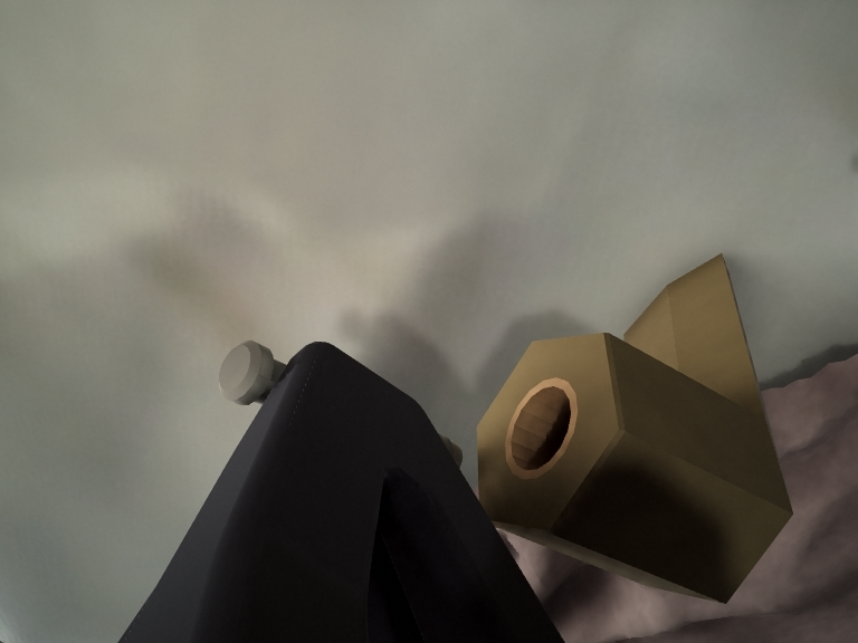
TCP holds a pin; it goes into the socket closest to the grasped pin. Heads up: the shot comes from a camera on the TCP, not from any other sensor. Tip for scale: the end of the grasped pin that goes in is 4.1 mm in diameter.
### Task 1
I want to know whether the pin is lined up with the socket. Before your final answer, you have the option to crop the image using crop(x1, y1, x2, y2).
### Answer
crop(260, 290, 590, 620)
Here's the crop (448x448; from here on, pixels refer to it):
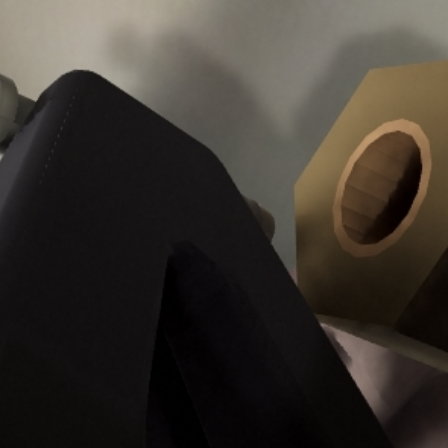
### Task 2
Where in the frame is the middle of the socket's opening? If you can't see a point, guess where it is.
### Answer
x=380, y=187
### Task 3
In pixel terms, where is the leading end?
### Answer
x=257, y=230
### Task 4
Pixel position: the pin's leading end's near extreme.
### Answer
x=274, y=239
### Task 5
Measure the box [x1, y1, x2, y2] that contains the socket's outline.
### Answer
[341, 130, 421, 245]
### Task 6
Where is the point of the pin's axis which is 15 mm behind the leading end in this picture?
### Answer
x=125, y=174
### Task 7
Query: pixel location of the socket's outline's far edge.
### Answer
x=348, y=175
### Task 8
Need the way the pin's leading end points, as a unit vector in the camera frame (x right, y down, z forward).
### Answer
[0.64, 0.37, 0.67]
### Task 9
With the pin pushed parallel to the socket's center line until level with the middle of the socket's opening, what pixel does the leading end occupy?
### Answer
x=286, y=242
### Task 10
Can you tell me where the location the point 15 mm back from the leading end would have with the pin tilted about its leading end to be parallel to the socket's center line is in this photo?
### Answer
x=96, y=162
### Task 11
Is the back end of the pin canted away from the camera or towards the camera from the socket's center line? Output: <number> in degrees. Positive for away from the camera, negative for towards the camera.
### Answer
-17
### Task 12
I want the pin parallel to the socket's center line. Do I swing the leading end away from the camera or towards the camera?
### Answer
Towards
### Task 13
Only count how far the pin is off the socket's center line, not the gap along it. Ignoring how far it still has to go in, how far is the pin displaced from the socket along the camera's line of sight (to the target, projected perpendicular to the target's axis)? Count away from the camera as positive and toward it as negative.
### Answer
+8.9 mm
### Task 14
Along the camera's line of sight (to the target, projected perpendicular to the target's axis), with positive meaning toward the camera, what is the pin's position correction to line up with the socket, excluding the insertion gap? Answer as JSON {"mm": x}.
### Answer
{"mm": 8.9}
